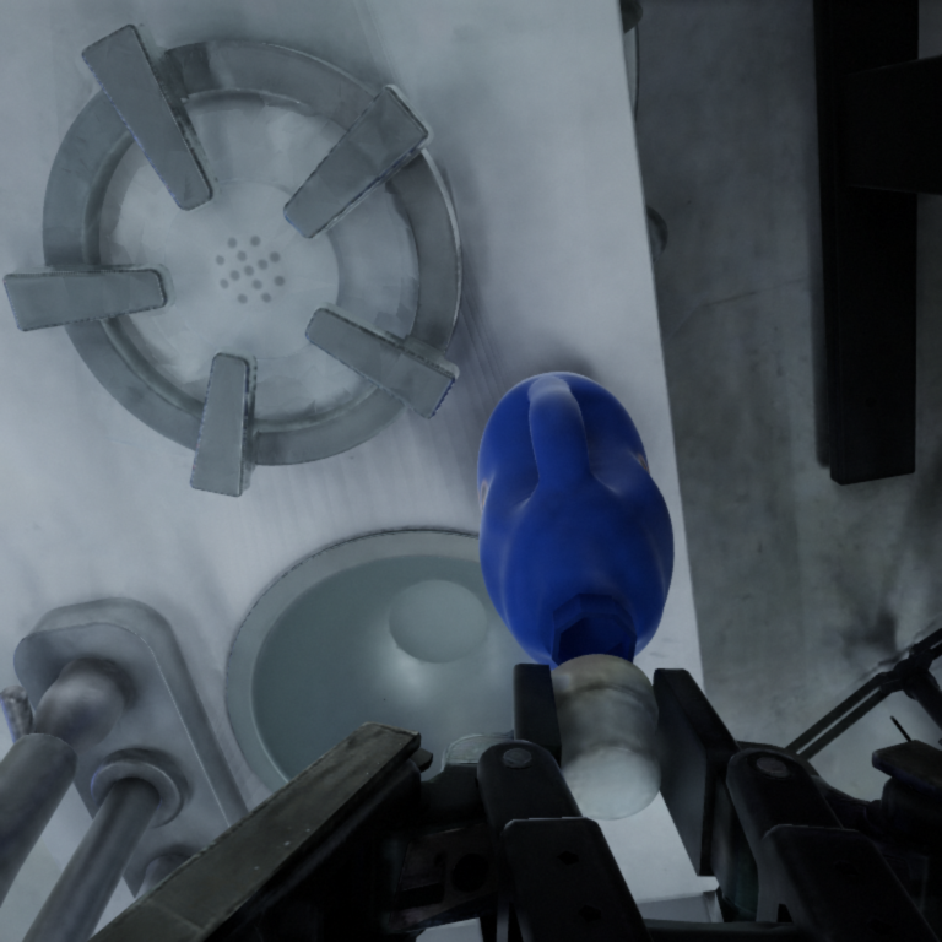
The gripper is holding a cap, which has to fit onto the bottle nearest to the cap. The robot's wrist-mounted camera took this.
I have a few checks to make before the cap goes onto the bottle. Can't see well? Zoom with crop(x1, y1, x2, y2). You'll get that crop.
crop(440, 570, 700, 830)
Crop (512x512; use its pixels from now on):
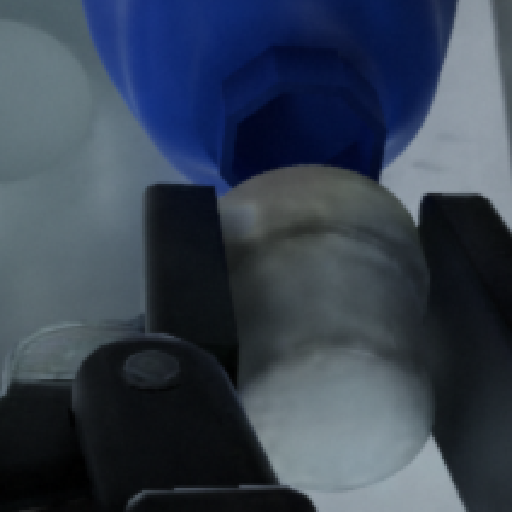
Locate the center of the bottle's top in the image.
[303, 153]
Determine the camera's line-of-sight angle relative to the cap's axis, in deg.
40 degrees
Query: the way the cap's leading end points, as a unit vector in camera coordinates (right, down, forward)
[0.03, -0.40, 0.92]
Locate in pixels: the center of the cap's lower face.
[304, 256]
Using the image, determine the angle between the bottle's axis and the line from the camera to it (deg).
36 degrees
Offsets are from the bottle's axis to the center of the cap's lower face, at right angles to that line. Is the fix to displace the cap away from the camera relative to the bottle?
No
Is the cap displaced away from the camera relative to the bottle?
Yes
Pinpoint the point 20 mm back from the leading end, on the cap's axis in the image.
[328, 393]
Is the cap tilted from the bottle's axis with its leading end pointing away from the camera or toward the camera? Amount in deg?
toward, 1 degree
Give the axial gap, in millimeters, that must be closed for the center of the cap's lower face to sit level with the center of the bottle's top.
13 mm
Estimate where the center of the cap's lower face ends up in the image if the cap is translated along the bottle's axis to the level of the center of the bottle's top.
[291, 182]
